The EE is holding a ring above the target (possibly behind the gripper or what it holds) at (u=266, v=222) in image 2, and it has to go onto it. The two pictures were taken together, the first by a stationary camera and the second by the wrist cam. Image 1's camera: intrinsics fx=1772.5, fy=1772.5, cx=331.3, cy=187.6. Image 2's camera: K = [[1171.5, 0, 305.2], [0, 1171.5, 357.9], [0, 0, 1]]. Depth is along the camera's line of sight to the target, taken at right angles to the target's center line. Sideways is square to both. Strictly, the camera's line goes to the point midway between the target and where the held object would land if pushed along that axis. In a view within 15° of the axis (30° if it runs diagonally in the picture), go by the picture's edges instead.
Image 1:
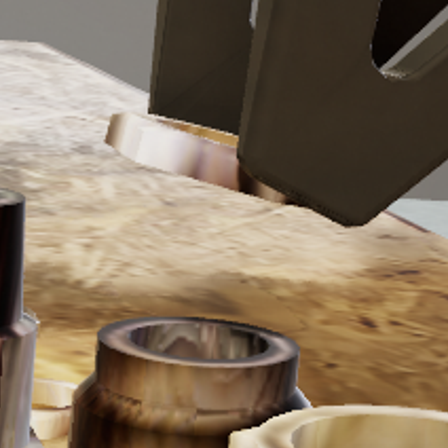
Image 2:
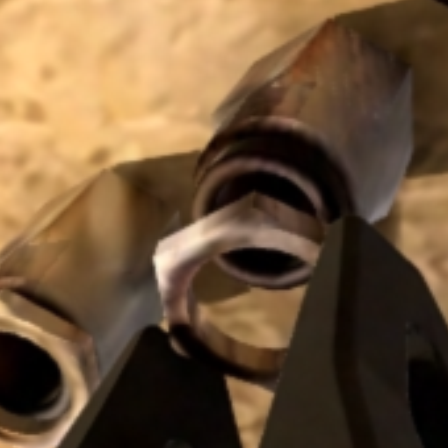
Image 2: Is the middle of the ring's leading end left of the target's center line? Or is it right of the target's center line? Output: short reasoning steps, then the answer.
Leading end at x=268, y=290, target at x=266, y=222
Gap along the axis ≈ 16.5 mm
Pushed straight on, it lands at x=300, y=230
Its miss has a component of 33.6 px right
Scale that way ≈ 7.43 px/mm
Offset = 33.6 / 7.43 = 4.5 mm
Answer: Right

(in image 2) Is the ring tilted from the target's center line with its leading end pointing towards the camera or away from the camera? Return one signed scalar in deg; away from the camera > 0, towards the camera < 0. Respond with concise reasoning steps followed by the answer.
Leading end at x=268, y=290
10 mm back along its center line: x=256, y=343
If it were straight, that would be at x=246, y=332
The difference has a component of 5.9 px away from the camera
At about 6.96 px/mm, that's 5.9 / 6.96 = 0.8 mm
Its tail end leans asin(0.8 / 10) = 5° that way, so its leading end points towards the camera
Answer: -5
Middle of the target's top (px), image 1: x=199, y=340
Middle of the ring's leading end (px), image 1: x=232, y=179
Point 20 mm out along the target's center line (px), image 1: x=215, y=151
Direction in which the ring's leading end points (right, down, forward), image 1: [-0.27, 0.96, 0.07]
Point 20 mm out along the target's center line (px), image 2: x=223, y=294
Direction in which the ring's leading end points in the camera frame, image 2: [0.11, -0.67, 0.74]
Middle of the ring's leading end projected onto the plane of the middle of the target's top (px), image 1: x=219, y=332

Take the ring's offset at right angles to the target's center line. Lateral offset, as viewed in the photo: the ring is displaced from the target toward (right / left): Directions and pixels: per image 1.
Right

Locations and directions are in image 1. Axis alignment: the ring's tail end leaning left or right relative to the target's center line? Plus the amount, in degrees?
10 degrees right
